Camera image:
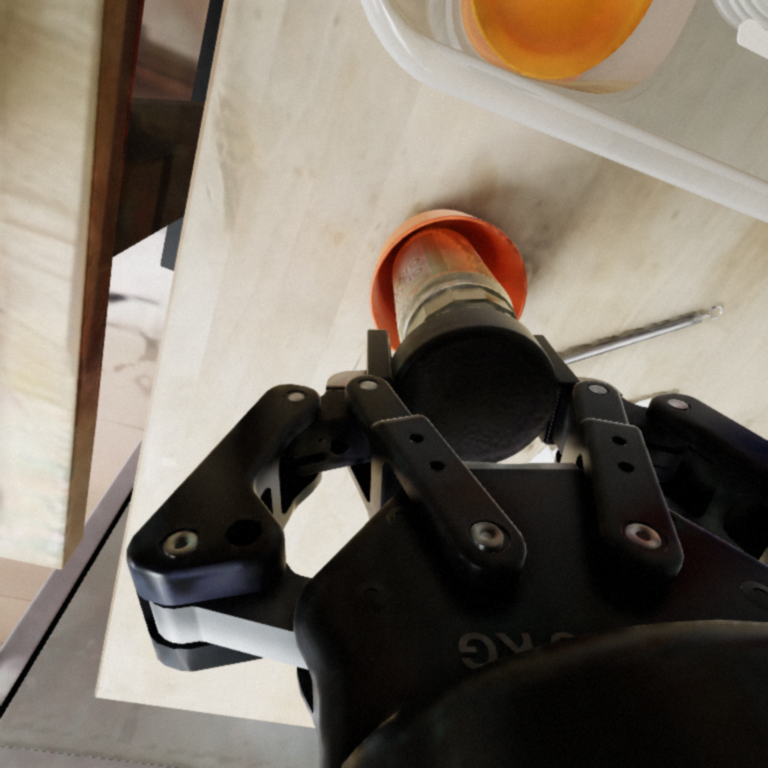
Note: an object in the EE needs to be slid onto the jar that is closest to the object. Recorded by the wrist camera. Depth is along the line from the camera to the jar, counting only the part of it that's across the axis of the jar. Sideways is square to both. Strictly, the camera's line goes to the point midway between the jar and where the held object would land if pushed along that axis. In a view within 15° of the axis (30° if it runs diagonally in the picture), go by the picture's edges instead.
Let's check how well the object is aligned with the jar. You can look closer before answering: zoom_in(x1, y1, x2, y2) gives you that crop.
zoom_in(290, 190, 610, 510)
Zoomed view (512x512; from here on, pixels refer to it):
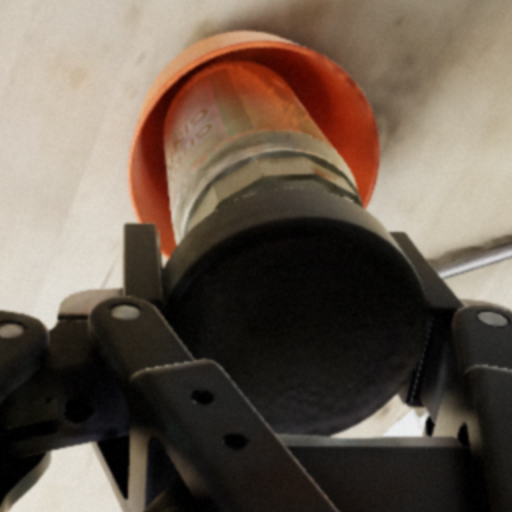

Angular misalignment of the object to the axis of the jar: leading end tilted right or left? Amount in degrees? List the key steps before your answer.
Leading end at [279, 303]
10 mm back along its center line: [288, 329]
If it were straight, that would be at [289, 329]
The difference has a component of 0.7 px left
At about 5.49 px/mm, that's 0.7 / 5.49 = 0.1 mm
Its tail end leans asin(0.1 / 10) = 1° that way, so its leading end points right
Answer: right, 1 deg

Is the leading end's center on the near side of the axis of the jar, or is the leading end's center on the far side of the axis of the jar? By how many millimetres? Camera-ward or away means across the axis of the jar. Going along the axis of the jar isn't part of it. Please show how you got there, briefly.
Leading end at [279, 303], jar at [284, 260]
Gap along the axis ≈ 26.9 mm
Pushed straight on, it lands at [256, 244]
Its miss has a component of 25.3 px to the near side
Scale that way ≈ 3.87 px/mm
Offset = 25.3 / 3.87 = 6.5 mm
Answer: near side, 6.5 mm

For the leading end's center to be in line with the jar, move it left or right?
right

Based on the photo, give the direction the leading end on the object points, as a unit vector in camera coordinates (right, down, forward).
[-0.03, -0.50, 0.86]

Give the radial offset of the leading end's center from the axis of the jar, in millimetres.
7.8 mm
